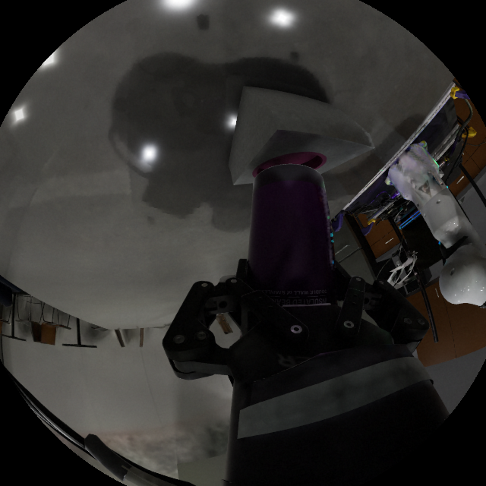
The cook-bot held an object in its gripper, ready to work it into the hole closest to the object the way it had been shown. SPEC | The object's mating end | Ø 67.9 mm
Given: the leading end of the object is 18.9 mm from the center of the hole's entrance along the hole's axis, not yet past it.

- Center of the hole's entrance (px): (289,167)
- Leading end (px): (288,182)
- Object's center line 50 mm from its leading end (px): (290,233)
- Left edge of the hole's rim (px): (257,175)
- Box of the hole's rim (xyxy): [256, 153, 322, 178]
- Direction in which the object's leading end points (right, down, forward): [0.04, -0.98, 0.19]
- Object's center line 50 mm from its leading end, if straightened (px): (299,234)
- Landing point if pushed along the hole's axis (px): (284,164)
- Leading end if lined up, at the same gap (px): (294,184)
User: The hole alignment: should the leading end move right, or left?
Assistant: Right
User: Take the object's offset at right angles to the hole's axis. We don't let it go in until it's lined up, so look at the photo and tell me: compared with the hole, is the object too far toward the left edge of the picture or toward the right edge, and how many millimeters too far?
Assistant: Toward the left edge, 4.9 mm
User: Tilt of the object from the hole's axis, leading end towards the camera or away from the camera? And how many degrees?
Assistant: Away, 16.3 degrees
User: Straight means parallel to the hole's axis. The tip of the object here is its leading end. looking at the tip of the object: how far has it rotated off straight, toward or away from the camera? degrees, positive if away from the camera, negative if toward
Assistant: +16.3°
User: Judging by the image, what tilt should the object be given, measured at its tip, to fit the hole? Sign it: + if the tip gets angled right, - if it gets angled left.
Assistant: -8.0°
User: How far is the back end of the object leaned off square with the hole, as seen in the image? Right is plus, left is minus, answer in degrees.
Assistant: -8.0°
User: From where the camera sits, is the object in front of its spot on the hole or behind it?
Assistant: in front
